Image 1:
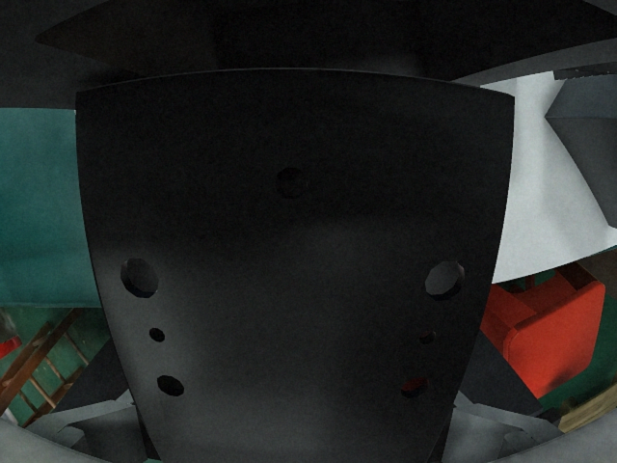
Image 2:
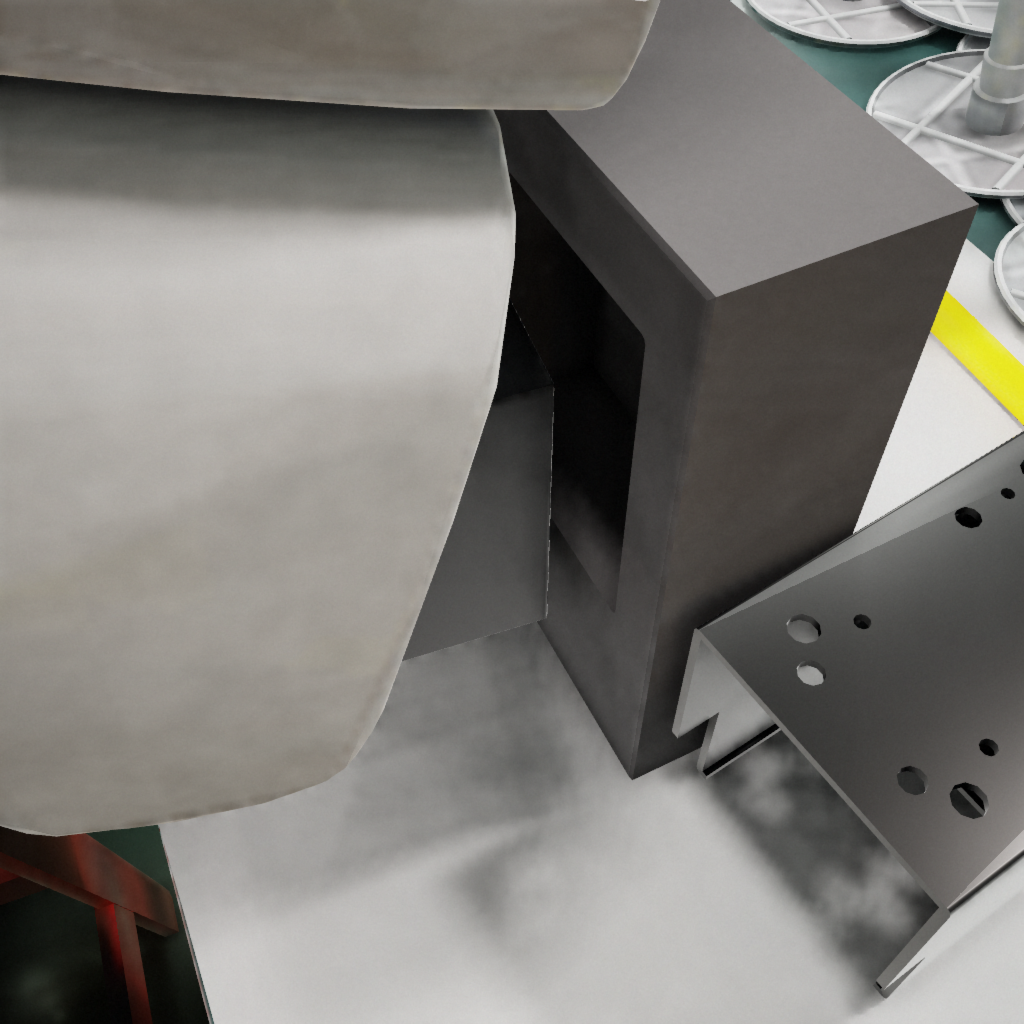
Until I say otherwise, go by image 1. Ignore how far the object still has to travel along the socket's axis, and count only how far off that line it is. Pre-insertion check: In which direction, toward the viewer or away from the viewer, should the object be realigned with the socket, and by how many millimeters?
Toward the viewer, 13.8 mm

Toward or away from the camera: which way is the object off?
Away from the camera

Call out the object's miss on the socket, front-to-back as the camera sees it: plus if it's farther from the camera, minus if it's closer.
+13.8 mm

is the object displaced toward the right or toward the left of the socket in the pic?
toward the left

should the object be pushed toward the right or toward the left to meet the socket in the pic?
toward the right

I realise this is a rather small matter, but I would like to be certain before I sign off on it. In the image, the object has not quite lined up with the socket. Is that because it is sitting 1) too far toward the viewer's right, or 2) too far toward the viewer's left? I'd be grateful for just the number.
2

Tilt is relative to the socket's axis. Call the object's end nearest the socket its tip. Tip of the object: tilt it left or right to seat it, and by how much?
Left by 7°

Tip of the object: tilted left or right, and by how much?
Right by 7°

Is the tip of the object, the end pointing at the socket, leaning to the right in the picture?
Yes
